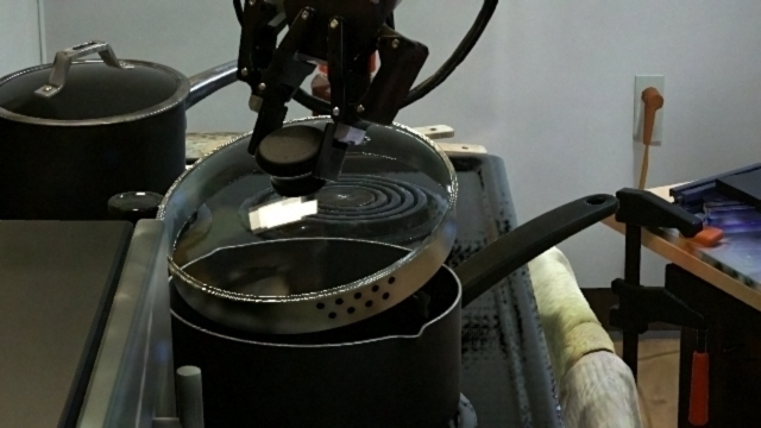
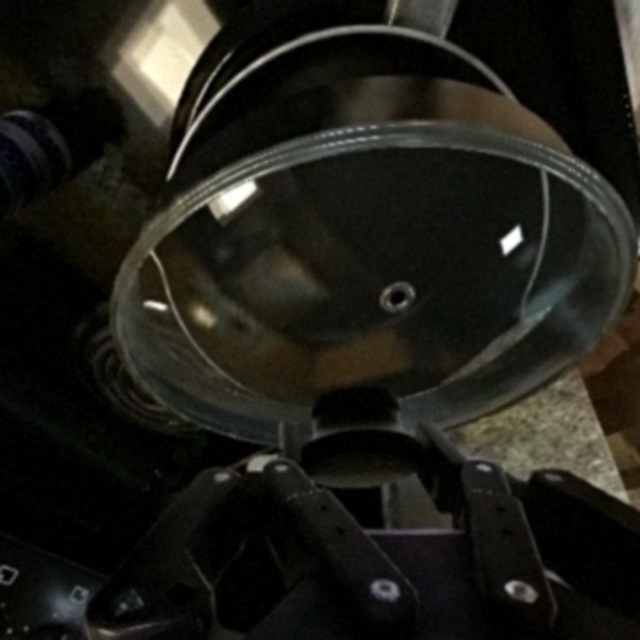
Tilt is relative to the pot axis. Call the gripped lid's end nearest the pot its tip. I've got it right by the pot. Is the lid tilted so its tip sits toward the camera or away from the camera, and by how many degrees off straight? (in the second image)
Tip toward the camera, 19°
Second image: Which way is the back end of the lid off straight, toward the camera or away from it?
Away from the camera, by 19°.
